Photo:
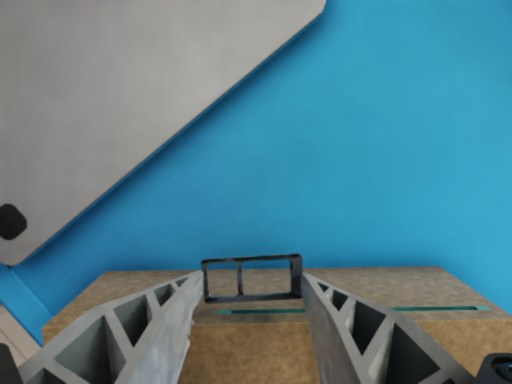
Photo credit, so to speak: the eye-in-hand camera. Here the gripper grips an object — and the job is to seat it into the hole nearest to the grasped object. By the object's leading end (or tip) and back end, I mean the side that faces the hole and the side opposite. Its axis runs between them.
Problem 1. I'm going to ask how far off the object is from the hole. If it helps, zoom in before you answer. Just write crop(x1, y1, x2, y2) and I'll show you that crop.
crop(130, 134, 380, 384)
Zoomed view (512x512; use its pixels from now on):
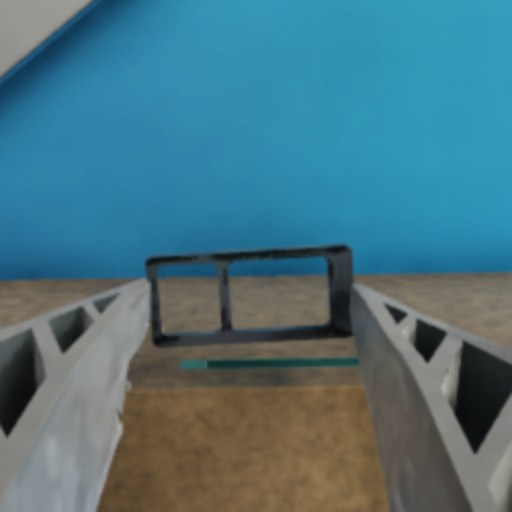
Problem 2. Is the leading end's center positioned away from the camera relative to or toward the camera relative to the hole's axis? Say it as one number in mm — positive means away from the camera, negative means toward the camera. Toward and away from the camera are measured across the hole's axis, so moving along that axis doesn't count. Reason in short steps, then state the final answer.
Leading end at (254, 340), hole at (306, 362)
Gap along the axis ≈ 6.5 mm
Pushed straight in, it lands at (255, 381)
Its miss has a component of 19.1 px toward the camera
Scale that way ≈ 2.95 px/mm
Offset = 19.1 / 2.95 = 6.5 mm
Final answer: -6.5
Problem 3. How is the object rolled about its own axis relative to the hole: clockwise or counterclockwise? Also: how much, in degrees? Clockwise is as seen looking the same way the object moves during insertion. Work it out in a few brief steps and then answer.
Across its leading end, its midline runs from (152, 346) to (353, 335)
Matched to the hole, that would run from (153, 342) to (355, 339)
So it's rolled about 6° counterclockwise
Final answer: 6° counterclockwise
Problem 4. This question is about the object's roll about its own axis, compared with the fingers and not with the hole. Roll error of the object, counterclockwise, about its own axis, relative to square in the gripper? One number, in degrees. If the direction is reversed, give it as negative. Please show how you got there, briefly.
Across its leading end, its midline runs from (152, 346) to (353, 335)
Square in the fingers, that would run from (154, 341) to (355, 340)
So it's rolled about 7° counterclockwise
Final answer: 7
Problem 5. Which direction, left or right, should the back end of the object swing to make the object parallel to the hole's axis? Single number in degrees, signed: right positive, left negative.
0
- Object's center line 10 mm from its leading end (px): (253, 276)
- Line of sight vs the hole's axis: 65°
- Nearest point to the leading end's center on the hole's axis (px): (305, 323)
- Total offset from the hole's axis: 10.3 mm
